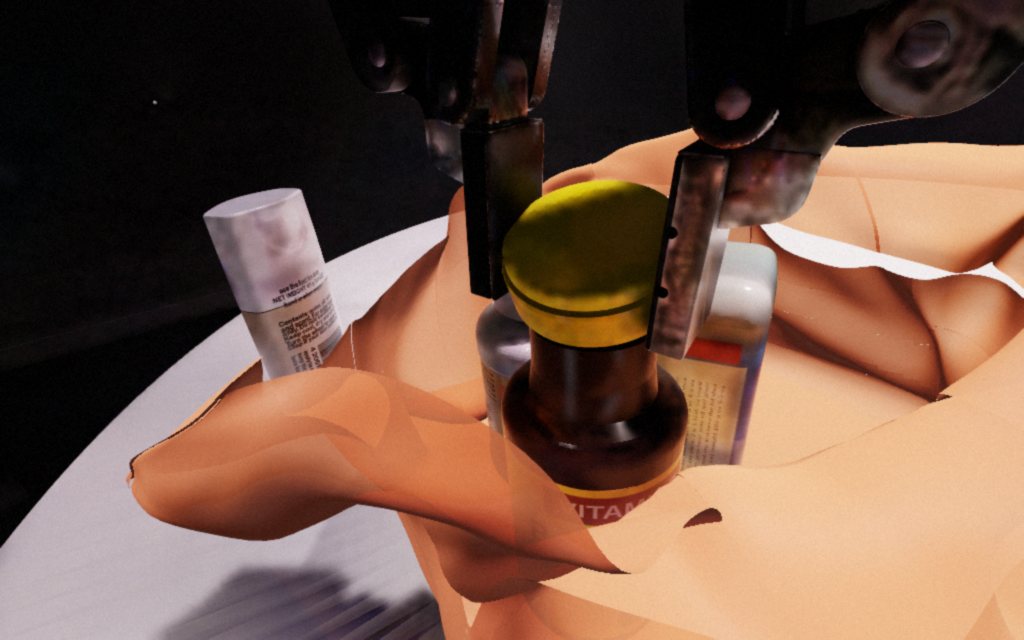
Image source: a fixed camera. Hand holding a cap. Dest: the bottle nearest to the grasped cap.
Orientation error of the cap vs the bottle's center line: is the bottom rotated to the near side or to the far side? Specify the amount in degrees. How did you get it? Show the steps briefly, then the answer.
If it were straight, the cap would be seen about 66° from end-on
It's seen about 45° from end-on
Its top leans 66 - 45 = 21° to the near side, so its bottom points to the far side
=> 21 degrees to the far side
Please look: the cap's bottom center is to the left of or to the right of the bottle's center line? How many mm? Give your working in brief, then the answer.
Bottom at [595, 279], bottle at [593, 316]
Gap along the axis ≈ 9.9 mm
Pushed straight on, it lands at [594, 316]
Its miss has a component of 1.9 px right
Scale that way ≈ 4.15 px/mm
Offset = 1.9 / 4.15 = 0.5 mm
=> 0.5 mm right
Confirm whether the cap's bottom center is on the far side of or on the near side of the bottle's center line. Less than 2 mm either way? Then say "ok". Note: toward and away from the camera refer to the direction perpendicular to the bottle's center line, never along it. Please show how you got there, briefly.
Bottom at [595, 279], bottle at [593, 316]
Gap along the axis ≈ 9.9 mm
Pushed straight on, it lands at [594, 316]
Its miss has a component of 0.5 px to the far side
Scale that way ≈ 1.98 px/mm
Offset = 0.5 / 1.98 = 0.3 mm
=> ok
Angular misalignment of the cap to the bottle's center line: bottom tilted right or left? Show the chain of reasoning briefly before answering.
Bottom at [595, 279]
10 mm back along its center line: [591, 246]
If it were straight, that would be at [596, 238]
The difference has a component of 4.4 px left
At about 4.6 px/mm, that's 4.4 / 4.6 = 1.0 mm
Its top leans asin(1.0 / 10) = 6° that way, so its bottom points right
=> right
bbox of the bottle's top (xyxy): [528, 288, 660, 352]
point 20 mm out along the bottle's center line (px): [594, 238]
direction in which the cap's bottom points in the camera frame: [0.22, 0.64, 0.73]
